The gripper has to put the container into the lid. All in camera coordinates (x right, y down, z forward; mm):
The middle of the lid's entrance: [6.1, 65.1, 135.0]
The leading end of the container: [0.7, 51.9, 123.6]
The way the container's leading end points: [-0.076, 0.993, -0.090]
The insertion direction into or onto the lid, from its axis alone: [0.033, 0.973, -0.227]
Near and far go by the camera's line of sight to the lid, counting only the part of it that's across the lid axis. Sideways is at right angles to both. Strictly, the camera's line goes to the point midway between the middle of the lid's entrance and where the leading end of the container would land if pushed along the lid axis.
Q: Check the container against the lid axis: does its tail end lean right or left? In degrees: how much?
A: Right, 6 deg
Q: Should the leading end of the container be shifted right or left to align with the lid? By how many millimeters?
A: Right, 4.8 mm
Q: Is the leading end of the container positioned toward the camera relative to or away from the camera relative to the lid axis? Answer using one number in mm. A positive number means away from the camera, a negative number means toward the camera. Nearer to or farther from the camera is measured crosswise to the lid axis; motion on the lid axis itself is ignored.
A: -14.2
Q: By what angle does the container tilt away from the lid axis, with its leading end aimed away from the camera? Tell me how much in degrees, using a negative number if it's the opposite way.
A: 8
